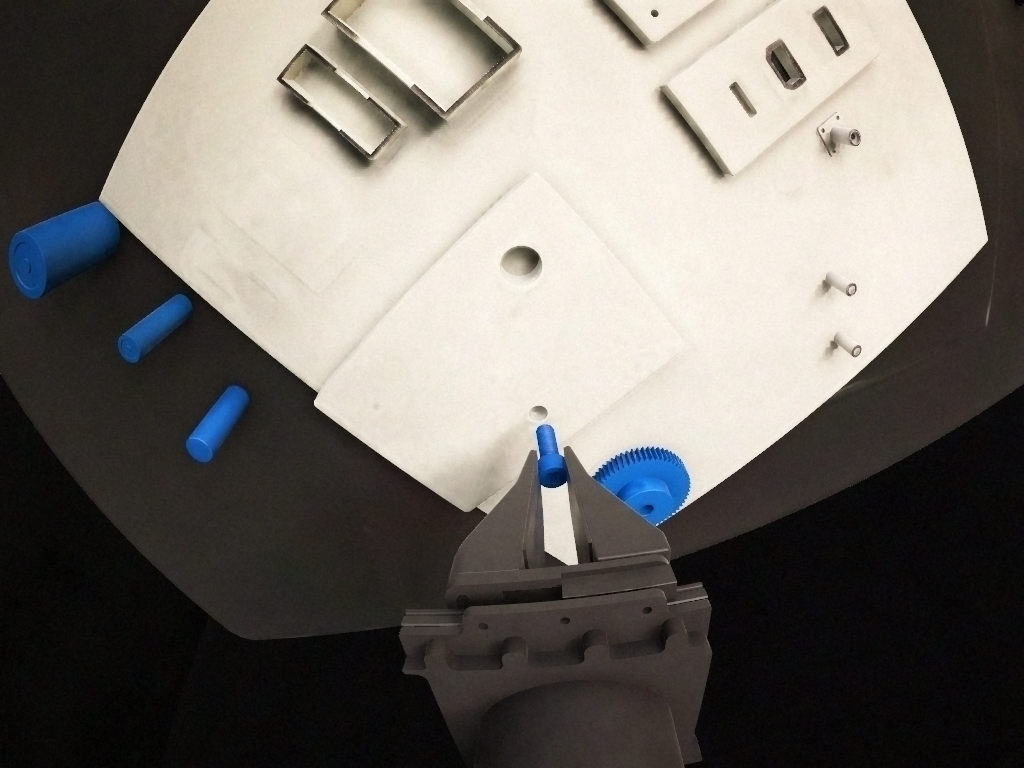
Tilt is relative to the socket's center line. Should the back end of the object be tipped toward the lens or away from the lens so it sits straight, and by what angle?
Toward the lens, 5°

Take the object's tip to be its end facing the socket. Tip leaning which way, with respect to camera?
Toward the camera.

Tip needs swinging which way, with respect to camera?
Away from the camera.

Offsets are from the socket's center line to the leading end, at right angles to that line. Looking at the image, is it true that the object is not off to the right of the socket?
No

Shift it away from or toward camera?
Away
